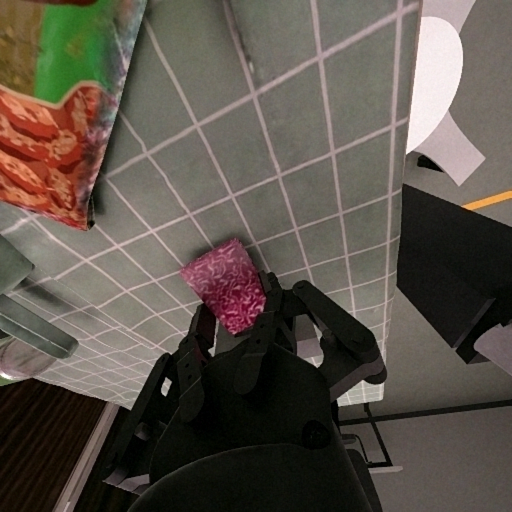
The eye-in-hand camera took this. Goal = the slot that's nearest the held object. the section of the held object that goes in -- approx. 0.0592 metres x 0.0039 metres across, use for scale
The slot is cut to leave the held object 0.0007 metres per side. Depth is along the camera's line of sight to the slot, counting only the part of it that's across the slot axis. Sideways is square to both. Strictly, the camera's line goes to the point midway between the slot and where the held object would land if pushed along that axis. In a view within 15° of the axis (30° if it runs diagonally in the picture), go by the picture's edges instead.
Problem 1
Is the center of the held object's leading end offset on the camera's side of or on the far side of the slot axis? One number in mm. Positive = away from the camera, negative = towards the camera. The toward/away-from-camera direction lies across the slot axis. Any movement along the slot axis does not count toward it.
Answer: 6
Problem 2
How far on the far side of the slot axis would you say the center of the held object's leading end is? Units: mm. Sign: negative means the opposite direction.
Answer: 6
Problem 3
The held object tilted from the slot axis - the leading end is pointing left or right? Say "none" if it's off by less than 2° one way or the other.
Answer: none
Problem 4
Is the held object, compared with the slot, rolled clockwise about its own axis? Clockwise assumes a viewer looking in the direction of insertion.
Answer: no
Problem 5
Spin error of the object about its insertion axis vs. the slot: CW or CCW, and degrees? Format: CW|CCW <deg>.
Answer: CCW 12
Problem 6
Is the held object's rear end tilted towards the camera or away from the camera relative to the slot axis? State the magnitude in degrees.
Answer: away, 14°
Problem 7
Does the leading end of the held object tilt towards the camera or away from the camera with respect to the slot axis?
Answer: towards
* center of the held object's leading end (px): (255, 321)
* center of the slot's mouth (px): (260, 329)
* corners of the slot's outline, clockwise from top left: (234, 333), (288, 320), (289, 325), (234, 337)
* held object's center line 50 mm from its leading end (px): (230, 286)
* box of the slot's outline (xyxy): [234, 320, 289, 337]
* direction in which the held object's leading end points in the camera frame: [0.48, 0.79, 0.38]
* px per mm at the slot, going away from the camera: 0.8
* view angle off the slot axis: 35°
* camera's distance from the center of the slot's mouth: 20.2 cm
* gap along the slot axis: 7 mm
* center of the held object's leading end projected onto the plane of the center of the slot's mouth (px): (258, 325)
